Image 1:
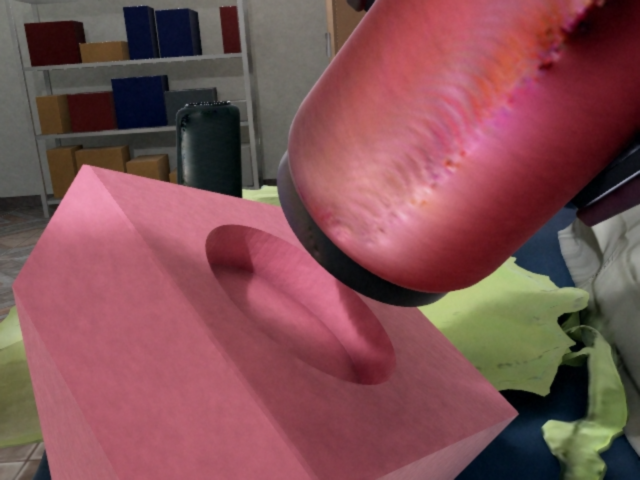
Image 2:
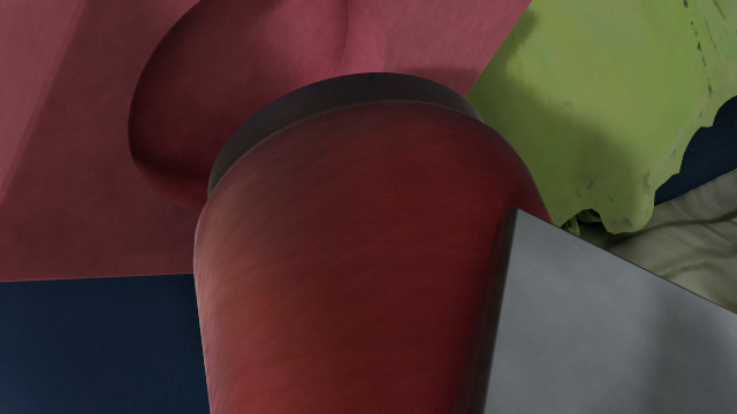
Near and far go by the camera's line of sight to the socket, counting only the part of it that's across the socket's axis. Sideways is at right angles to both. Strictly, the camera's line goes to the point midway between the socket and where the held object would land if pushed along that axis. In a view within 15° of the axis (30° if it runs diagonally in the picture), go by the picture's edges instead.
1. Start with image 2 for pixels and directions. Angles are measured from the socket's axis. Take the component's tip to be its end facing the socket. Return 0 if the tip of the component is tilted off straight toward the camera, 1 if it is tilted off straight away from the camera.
1
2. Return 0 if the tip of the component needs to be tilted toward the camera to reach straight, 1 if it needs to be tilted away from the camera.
0
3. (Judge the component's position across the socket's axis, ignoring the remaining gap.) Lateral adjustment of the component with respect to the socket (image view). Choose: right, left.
Left
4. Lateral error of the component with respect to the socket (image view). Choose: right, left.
Right
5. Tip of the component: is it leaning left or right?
Right.
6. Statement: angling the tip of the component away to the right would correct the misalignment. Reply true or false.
false
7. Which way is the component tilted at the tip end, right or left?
Right
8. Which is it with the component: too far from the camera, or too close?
Too far from the camera, 1 mm.
